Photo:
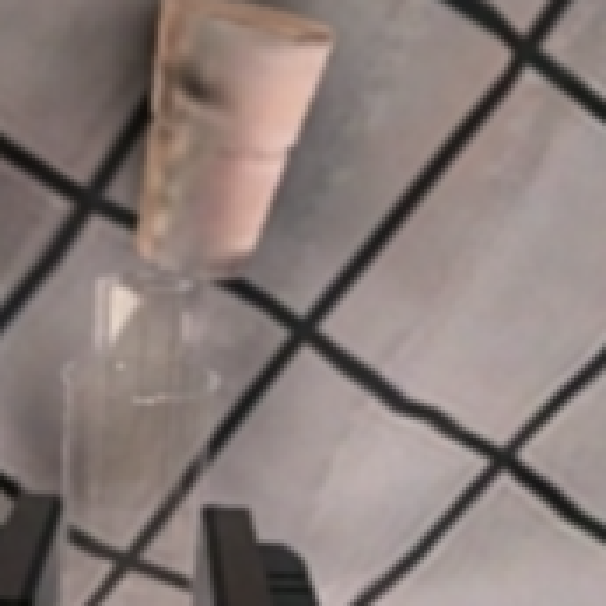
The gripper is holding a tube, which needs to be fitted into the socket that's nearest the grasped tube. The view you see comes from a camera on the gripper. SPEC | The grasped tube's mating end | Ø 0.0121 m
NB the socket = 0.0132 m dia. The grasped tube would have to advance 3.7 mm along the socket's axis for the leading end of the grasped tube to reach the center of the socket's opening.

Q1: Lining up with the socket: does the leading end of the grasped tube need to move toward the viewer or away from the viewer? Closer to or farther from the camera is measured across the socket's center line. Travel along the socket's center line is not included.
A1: Away

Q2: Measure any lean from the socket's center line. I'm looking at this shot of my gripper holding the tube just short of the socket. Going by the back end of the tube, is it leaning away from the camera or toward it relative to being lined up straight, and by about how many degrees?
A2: Toward the camera, 11.0°

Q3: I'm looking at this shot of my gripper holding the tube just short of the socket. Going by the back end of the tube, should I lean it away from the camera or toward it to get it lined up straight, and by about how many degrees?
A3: Away from the camera, 11.0°

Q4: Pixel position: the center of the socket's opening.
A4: (190, 257)

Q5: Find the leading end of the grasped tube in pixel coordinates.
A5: (146, 282)

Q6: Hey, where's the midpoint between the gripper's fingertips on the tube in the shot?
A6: (127, 585)

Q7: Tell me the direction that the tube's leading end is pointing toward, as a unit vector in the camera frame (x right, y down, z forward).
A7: [0.06, -0.98, -0.21]

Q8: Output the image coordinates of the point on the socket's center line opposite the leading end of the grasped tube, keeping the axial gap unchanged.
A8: (184, 283)

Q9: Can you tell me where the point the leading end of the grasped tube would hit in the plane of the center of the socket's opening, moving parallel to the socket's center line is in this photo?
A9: (151, 256)

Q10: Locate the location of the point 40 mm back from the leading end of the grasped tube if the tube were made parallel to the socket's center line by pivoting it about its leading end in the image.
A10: (89, 534)

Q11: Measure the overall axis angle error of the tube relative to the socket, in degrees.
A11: 14.4°
